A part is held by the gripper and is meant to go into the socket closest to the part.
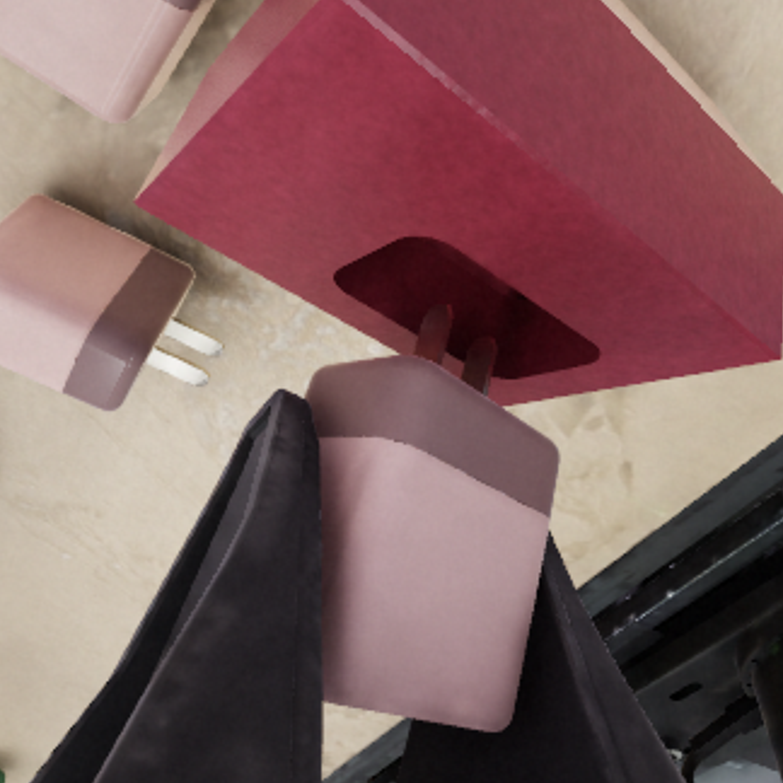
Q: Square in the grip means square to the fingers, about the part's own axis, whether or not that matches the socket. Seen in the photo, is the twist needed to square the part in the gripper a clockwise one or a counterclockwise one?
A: It's a counterclockwise twist.
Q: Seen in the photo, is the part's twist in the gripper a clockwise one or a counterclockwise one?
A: It's a clockwise twist.
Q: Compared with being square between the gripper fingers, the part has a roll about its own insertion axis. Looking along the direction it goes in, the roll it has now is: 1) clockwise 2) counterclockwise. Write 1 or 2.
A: 1
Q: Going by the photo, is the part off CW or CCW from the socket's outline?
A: It's off 9.3° CW.
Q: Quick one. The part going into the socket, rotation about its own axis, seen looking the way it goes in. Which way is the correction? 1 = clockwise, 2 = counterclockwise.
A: 2
